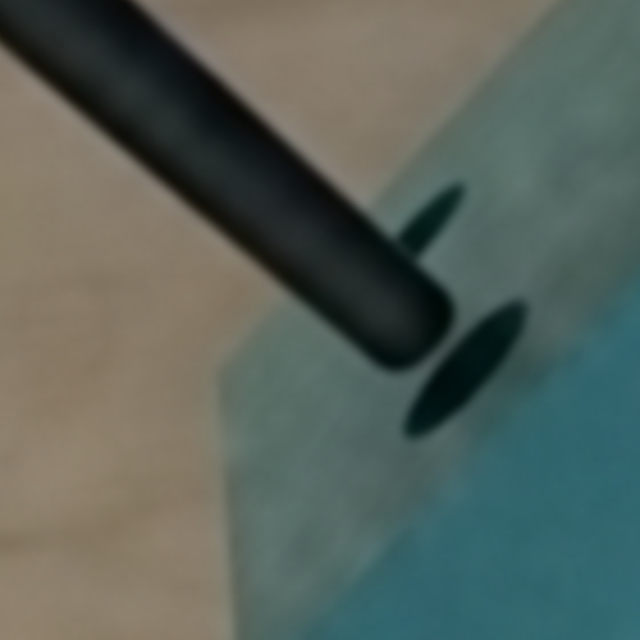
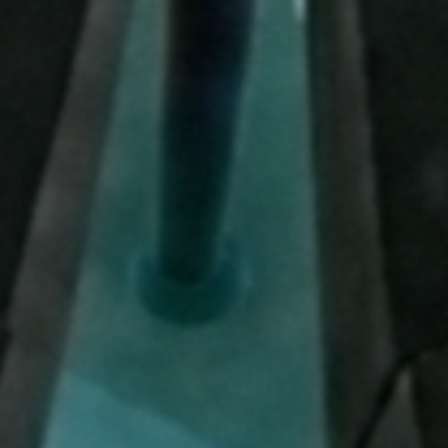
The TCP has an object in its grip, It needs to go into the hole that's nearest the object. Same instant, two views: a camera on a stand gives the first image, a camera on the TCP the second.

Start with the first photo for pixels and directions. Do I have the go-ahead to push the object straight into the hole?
Yes. It's lined up and straight, so push it straight in.
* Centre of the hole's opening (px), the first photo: (465, 368)
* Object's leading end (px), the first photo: (432, 346)
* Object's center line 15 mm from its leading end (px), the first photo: (244, 179)
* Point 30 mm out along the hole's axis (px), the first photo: (73, 31)
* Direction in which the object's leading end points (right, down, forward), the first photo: [0.68, 0.62, 0.40]
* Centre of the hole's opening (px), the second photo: (189, 272)
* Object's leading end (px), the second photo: (186, 263)
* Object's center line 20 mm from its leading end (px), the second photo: (196, 159)
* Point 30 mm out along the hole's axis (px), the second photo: (201, 108)
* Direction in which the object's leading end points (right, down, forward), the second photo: [-0.10, 0.58, 0.81]
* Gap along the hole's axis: 2.6 mm
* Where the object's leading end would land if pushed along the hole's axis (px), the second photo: (185, 275)
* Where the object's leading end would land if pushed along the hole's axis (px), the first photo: (463, 373)
